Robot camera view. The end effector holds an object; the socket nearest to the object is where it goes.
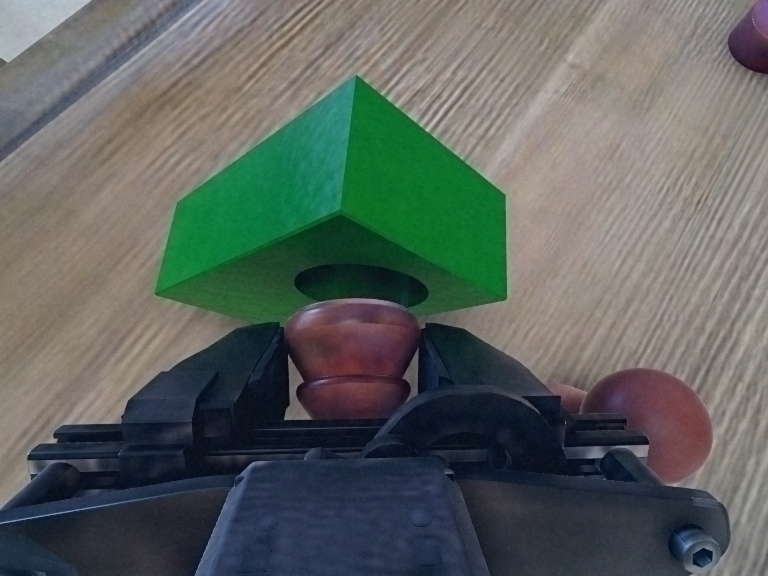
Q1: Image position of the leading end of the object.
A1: (352, 315)
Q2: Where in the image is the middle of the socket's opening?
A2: (361, 290)
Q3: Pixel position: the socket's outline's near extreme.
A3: (364, 264)
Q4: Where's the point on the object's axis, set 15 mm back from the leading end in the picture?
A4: (353, 374)
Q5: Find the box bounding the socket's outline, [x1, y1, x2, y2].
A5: [294, 264, 428, 310]
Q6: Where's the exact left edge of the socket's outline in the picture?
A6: (294, 283)
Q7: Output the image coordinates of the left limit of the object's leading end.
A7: (293, 316)
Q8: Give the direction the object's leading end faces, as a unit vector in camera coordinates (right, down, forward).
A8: [-0.04, -0.94, 0.33]
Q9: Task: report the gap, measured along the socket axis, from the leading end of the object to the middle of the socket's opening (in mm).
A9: 9.7 mm
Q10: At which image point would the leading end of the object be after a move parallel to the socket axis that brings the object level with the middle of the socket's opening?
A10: (355, 280)
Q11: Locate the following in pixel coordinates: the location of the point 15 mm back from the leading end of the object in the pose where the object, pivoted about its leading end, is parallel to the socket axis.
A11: (346, 374)
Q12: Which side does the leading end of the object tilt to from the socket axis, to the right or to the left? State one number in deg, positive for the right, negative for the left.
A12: -7
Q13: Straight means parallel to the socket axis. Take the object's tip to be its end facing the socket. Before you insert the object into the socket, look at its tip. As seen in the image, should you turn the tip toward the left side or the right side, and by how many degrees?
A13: The right side, 7 degrees
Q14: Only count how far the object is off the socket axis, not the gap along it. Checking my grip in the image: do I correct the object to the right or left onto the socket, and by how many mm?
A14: Right, 1.8 mm
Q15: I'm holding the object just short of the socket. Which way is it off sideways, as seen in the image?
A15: Left.
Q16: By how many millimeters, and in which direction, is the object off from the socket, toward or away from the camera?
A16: 7.4 mm toward the camera
